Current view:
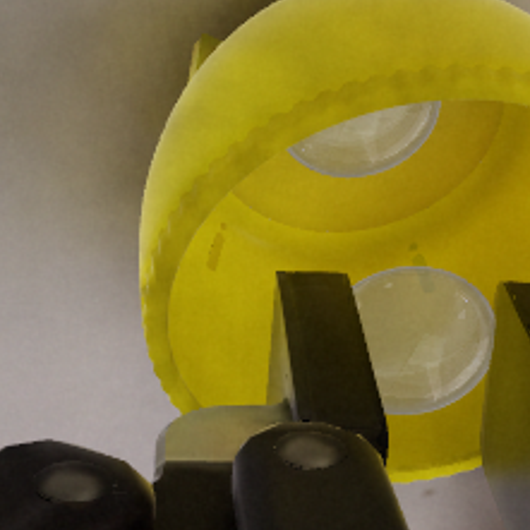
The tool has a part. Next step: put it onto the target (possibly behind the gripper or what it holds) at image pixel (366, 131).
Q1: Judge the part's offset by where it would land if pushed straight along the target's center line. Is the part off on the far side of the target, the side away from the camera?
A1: Yes

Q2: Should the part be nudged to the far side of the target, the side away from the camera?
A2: No

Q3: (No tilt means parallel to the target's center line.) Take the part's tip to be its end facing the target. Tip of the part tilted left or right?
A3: Right

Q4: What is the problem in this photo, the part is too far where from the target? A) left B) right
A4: A

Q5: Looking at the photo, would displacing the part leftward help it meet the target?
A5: No
